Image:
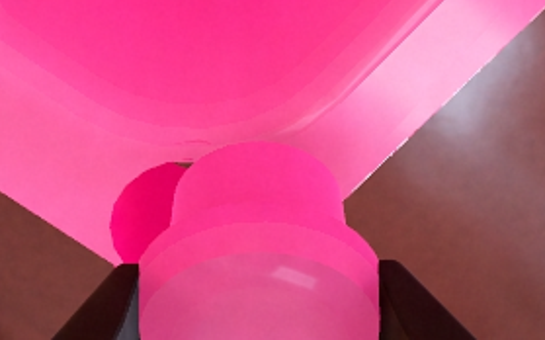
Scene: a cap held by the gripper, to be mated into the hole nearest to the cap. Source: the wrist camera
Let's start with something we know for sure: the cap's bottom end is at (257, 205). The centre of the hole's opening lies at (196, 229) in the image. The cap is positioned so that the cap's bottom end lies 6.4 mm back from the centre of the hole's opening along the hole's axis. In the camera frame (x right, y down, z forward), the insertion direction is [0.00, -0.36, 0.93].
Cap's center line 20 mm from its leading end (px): (259, 337)
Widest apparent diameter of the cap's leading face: 169 px
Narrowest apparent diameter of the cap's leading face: 123 px

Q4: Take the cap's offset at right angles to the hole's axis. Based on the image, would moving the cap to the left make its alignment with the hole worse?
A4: No

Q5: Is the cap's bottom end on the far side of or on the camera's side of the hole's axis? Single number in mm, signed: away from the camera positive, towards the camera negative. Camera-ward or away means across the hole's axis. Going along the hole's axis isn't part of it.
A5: -9

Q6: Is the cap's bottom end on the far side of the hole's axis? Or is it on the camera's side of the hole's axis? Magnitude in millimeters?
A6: Camera's side, 9 mm

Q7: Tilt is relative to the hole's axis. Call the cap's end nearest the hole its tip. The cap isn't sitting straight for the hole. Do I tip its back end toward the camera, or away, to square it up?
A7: Toward

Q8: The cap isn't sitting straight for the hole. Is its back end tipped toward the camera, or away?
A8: Away
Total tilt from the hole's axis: 9°
